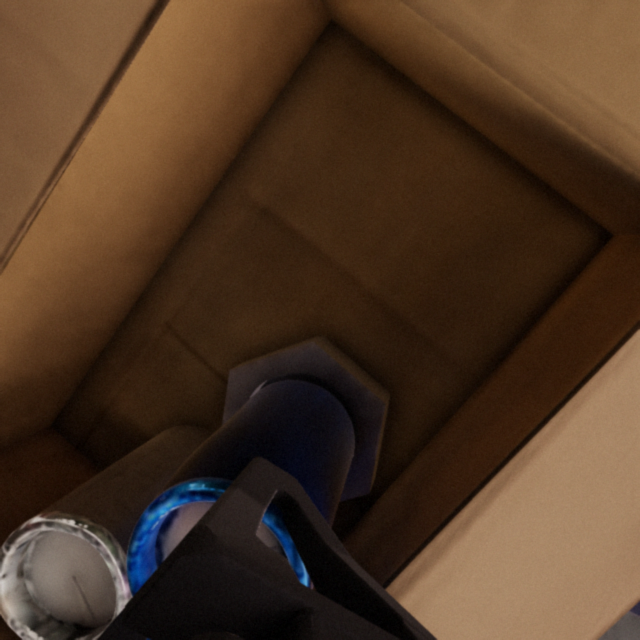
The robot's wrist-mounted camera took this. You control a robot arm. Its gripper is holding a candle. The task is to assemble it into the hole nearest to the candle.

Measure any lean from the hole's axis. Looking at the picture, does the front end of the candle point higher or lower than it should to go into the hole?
higher
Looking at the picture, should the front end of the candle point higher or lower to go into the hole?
lower
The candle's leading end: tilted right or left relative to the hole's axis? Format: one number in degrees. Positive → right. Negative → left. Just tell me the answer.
-3.2
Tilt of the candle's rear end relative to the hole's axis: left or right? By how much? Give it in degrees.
3.2° right
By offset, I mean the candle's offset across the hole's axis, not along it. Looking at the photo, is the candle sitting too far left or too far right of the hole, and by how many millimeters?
Too far right, 1 mm
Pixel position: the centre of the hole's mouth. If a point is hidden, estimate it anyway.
(298, 431)
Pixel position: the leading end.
(296, 436)
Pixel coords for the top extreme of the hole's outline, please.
(297, 372)
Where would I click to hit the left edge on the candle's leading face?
(239, 433)
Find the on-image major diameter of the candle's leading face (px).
118
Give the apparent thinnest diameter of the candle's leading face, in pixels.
109
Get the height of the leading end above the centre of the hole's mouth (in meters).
0.008
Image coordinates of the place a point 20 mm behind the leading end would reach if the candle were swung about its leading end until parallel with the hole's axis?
(283, 451)
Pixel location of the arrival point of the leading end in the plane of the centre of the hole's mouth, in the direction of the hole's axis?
(300, 430)
